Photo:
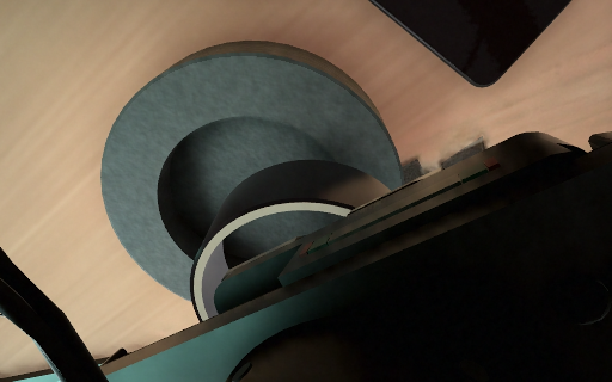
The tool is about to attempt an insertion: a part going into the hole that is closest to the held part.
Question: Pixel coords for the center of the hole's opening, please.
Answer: (253, 208)
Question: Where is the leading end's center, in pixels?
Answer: (312, 252)
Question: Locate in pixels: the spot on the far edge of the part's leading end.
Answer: (301, 325)
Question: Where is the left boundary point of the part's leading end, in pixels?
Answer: (212, 238)
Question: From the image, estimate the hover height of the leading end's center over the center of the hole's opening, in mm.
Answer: 19
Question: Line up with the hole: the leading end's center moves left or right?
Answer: Left
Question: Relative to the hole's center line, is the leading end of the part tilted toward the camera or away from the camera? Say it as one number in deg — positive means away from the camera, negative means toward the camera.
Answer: 0.2
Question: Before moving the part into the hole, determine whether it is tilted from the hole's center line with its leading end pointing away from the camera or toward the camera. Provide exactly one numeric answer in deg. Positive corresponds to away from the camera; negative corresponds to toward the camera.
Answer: 0.2
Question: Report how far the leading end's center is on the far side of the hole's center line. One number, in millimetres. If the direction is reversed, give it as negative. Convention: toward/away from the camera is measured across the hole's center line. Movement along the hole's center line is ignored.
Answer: 7
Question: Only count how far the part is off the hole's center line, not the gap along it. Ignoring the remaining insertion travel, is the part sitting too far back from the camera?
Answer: Yes.
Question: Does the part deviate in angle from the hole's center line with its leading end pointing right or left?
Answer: Right
